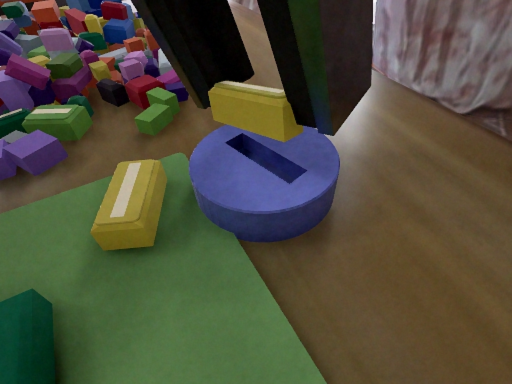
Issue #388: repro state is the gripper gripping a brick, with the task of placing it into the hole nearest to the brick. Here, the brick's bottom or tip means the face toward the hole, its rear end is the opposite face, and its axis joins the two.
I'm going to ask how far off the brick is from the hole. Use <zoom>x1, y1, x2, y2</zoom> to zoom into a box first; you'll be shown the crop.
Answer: <zoom>120, 80, 320, 280</zoom>
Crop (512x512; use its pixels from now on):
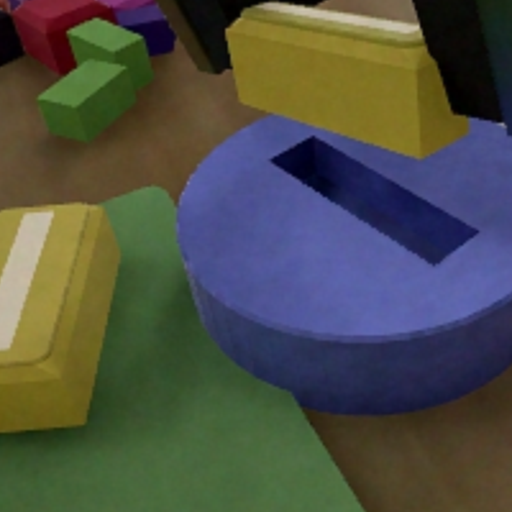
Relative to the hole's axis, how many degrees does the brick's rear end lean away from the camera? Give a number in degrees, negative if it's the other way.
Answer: 11
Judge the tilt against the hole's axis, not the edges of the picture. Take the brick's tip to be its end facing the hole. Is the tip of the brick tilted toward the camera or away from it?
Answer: toward
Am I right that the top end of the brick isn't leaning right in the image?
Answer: Yes
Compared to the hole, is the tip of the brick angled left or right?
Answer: Right.
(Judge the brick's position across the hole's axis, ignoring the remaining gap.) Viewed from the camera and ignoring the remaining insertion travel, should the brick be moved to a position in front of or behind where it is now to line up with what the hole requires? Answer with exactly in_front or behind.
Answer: behind
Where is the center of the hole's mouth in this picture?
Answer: (367, 193)
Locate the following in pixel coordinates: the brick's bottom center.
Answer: (343, 116)
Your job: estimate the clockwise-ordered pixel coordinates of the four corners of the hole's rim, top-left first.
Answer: (267, 160), (312, 135), (480, 231), (434, 266)
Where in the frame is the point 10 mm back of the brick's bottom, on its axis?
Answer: (333, 32)
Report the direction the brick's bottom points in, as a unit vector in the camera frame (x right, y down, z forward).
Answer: [0.11, 0.82, 0.56]
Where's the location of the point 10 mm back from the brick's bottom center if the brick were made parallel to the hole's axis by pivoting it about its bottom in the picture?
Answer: (339, 38)
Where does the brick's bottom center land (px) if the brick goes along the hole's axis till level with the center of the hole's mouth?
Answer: (349, 216)
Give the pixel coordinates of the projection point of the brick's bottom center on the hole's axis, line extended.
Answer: (363, 95)
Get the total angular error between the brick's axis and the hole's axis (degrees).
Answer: 11°
